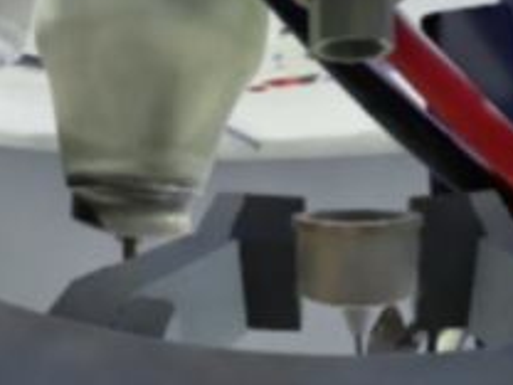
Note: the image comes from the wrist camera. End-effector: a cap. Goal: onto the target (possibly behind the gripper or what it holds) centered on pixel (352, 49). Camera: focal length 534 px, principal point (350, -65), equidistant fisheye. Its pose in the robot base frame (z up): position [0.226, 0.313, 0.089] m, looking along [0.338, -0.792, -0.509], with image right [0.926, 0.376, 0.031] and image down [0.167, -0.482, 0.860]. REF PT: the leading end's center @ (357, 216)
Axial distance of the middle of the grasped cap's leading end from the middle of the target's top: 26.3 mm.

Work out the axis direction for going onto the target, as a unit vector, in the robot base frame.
[0.00, 0.00, -1.00]

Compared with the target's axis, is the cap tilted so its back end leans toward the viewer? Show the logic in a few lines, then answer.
Leading end at (357, 216)
20 mm back along its center line: (357, 337)
If it were straight, that would be at (361, 342)
The difference has a component of 3.5 px away from the viewer
At about 1.36 px/mm, that's 3.5 / 1.36 = 2.6 mm
Its back end leans asin(2.6 / 20) = 7° that way, so its leading end points toward the viewer
=> No

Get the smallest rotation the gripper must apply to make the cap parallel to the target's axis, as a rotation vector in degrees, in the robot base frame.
[-7, -2, 0]

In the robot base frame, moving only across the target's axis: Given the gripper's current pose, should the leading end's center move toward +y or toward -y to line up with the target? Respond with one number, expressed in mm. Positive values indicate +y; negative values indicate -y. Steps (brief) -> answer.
Move to the right ≈ 0.2 mm, along [0.92, 0.39, 0.00]
Move away from the viewer ≈ -1.9 mm, along [0.39, -0.92, 0.00]
y: 0.2 × 0.39 + -1.9 × -0.92 = 1.8 mm
=> 1.8

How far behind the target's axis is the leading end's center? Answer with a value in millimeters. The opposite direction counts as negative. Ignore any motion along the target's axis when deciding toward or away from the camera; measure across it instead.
1.9

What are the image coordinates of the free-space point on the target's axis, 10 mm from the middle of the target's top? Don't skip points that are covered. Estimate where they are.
(354, 110)

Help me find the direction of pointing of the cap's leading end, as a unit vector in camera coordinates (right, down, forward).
[-0.01, -0.92, 0.39]

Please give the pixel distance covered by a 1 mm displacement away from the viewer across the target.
2.0

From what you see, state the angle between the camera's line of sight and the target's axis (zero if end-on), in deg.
72 degrees

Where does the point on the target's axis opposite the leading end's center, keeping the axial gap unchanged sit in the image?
(358, 215)

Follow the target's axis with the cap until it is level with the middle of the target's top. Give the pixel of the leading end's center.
(351, 53)
